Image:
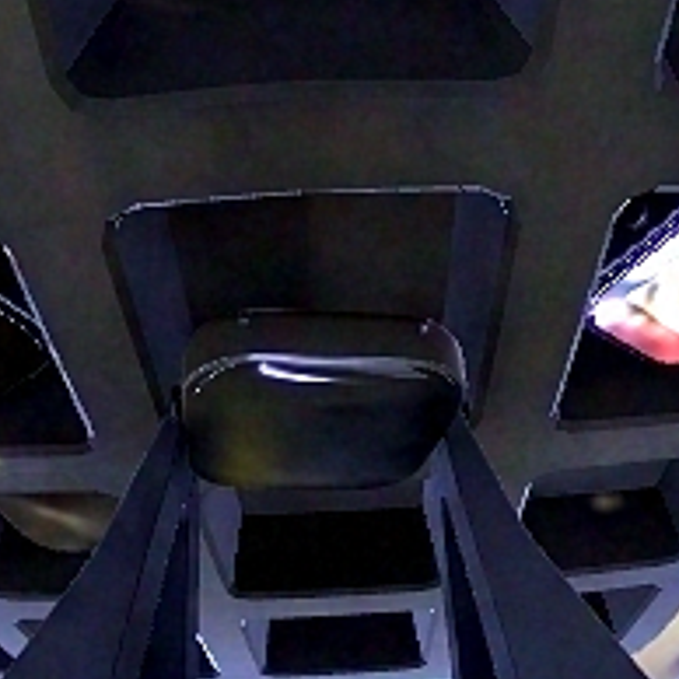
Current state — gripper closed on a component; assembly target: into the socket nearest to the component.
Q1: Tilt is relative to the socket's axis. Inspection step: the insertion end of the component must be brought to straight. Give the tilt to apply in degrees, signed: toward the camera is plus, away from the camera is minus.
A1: -10°
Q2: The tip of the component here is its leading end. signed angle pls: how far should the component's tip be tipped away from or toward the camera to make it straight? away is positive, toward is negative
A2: +10°
